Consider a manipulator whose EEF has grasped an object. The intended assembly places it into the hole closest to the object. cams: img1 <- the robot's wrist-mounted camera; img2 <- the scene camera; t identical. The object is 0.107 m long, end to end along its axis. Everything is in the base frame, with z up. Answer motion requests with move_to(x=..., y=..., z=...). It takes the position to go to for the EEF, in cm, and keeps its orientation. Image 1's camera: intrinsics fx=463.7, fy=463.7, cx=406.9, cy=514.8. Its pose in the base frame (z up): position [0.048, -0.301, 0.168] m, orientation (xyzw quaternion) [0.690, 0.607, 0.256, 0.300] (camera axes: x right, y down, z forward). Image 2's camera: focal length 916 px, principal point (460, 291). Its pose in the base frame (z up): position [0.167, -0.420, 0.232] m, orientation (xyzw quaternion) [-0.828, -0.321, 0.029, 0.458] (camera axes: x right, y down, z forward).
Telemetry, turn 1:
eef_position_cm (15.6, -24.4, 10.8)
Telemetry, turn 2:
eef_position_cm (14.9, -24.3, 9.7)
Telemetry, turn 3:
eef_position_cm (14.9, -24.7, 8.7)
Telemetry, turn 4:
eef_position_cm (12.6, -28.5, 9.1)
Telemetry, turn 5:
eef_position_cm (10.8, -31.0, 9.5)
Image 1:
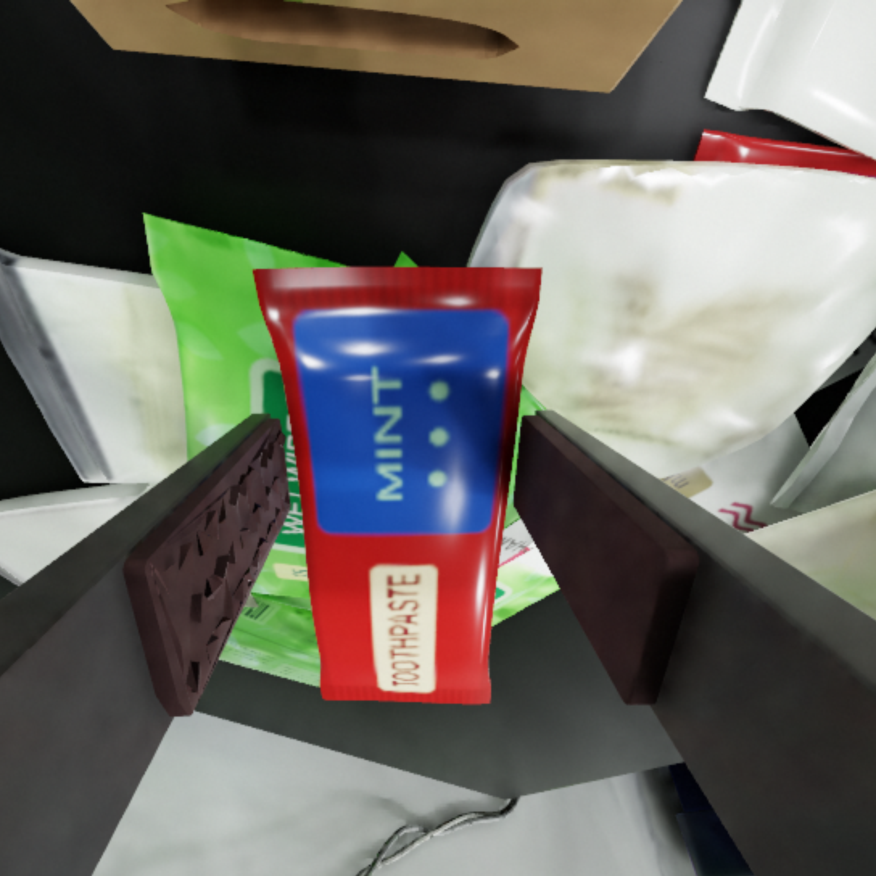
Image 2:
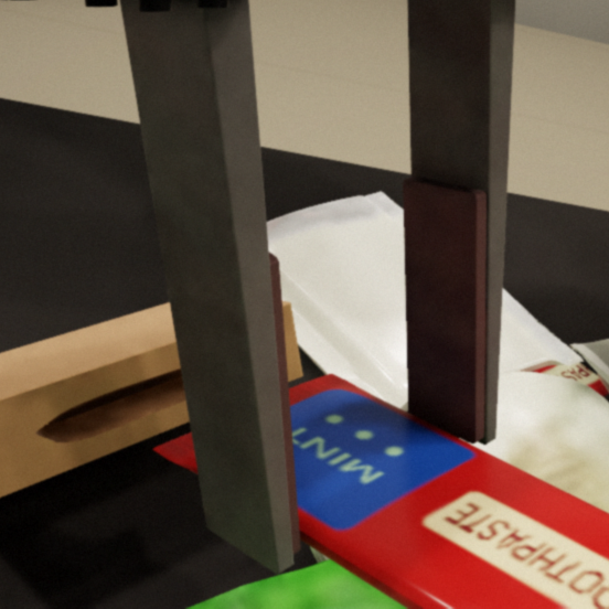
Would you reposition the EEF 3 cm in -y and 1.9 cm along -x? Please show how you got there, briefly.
Now at (10.8, -31.0, 9.5)
Move by (-1.9, -3.0, 0.0)
x: 10.8 - 1.9 = 8.9
y: -31.0 - 3.0 = -34.0
z: 9.5 + 0.0 = 9.5
Answer: move_to(x=8.9, y=-34.0, z=9.5)
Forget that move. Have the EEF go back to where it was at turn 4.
move_to(x=12.6, y=-28.5, z=9.1)
